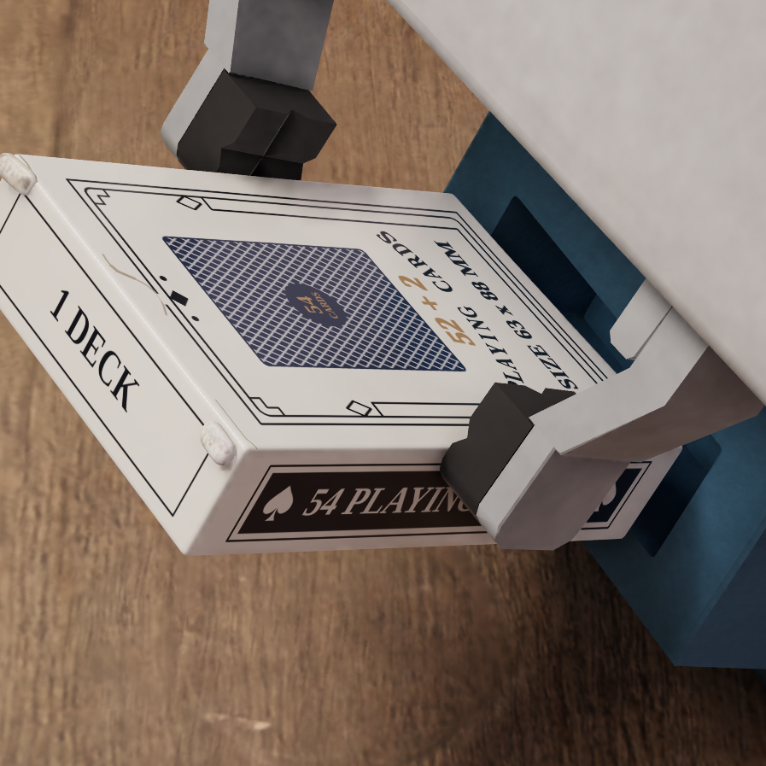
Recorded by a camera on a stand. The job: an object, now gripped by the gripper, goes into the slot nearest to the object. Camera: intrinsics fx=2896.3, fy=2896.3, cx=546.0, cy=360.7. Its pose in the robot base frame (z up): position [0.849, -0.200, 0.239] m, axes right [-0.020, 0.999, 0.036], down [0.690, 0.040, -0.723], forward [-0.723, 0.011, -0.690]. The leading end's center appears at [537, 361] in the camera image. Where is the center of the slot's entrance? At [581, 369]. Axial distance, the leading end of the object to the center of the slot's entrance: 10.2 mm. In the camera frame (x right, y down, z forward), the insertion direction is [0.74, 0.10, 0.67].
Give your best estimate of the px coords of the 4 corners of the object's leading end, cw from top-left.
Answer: [454, 191], [686, 447], [624, 540], [400, 282]
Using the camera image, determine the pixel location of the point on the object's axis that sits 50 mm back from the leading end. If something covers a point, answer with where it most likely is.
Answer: [307, 354]
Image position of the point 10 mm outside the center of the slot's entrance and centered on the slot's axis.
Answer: [535, 364]
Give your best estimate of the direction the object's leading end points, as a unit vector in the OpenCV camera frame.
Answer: [0.67, 0.02, 0.75]
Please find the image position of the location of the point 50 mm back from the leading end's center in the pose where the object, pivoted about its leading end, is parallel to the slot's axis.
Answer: [284, 328]
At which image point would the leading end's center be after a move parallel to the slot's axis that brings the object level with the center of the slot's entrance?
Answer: [584, 367]
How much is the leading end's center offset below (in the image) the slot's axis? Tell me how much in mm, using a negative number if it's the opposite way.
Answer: 0
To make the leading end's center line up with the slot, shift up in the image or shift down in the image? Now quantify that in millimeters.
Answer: 0 mm
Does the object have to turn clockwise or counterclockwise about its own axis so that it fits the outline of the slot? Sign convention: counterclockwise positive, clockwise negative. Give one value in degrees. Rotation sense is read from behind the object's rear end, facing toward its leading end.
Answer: 1
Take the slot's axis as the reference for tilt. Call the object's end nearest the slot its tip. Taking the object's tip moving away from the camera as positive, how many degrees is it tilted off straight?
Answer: 7°
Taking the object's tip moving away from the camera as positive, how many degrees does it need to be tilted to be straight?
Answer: -7°
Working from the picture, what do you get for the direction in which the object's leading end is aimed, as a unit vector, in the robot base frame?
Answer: [-0.54, 0.67, -0.51]
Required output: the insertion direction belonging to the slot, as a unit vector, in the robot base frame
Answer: [-0.43, 0.75, -0.50]
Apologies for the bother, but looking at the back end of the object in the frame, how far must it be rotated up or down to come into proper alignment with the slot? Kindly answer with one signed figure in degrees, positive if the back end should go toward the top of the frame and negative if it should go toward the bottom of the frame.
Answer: +4°
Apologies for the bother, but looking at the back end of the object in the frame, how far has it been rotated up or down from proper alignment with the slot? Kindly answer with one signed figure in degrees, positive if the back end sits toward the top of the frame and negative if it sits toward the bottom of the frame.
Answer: -4°
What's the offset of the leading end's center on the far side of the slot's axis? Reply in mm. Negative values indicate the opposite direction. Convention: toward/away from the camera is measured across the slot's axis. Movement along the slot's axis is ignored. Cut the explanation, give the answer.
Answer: -1
